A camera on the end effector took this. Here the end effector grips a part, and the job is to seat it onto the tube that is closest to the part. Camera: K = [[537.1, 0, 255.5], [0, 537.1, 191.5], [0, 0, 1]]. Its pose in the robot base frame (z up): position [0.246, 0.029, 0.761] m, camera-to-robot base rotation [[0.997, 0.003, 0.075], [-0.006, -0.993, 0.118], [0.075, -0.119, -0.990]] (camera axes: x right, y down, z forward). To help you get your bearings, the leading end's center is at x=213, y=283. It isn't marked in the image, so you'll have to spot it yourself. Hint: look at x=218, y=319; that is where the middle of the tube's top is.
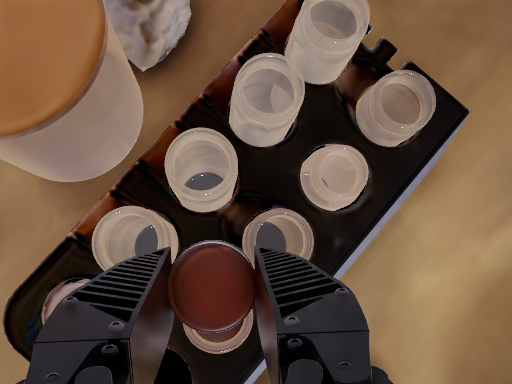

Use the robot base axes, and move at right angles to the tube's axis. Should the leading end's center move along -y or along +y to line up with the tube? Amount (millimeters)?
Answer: 14.1 mm -y

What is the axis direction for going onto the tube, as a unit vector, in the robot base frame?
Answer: [0.00, 0.00, -1.00]

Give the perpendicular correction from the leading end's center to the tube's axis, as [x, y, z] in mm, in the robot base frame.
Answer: [1.9, -14.1, 0.0]

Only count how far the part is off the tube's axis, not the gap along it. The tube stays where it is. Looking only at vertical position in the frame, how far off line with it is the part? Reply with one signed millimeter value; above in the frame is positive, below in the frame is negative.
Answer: +14.1 mm

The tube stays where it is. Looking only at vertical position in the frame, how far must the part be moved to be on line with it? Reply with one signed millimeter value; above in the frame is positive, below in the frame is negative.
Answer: -14.1 mm

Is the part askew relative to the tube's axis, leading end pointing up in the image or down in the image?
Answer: up

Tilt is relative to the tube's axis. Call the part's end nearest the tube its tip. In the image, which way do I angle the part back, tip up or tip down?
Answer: Tip down

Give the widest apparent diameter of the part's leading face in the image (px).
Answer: 88

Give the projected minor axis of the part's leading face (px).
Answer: 86

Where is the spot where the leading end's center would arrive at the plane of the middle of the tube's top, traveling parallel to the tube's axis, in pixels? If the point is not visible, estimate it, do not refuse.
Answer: x=213, y=281
